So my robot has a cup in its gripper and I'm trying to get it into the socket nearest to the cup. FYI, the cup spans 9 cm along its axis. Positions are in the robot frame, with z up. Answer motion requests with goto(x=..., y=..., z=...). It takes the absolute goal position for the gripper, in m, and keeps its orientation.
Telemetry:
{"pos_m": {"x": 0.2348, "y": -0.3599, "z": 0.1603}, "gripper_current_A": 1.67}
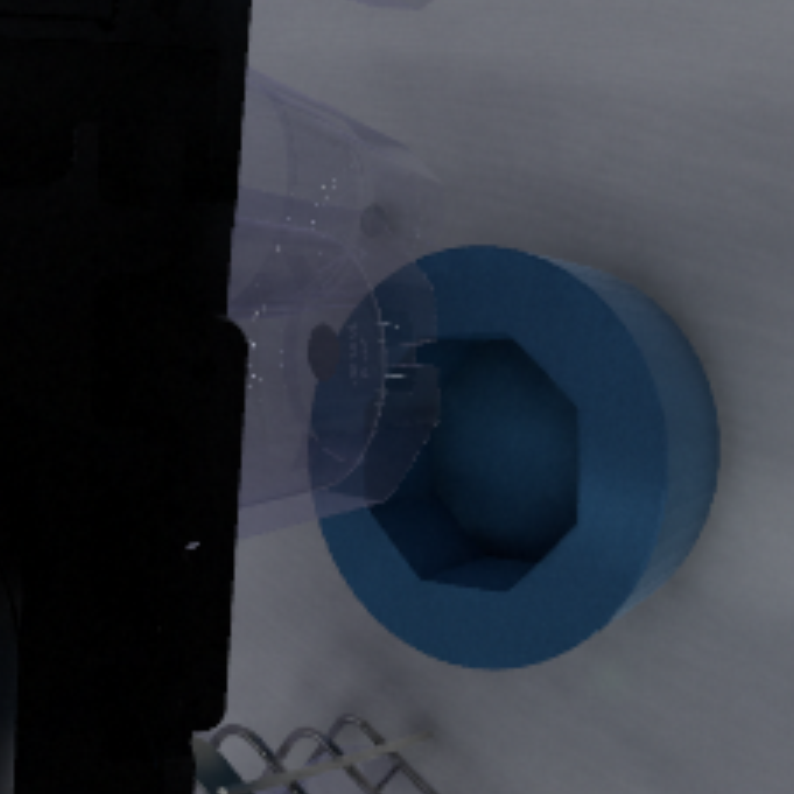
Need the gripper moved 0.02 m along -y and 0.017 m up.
goto(x=0.2348, y=-0.3799, z=0.1773)
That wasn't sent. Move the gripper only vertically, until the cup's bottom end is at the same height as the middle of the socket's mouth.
goto(x=0.2348, y=-0.3599, z=0.1016)
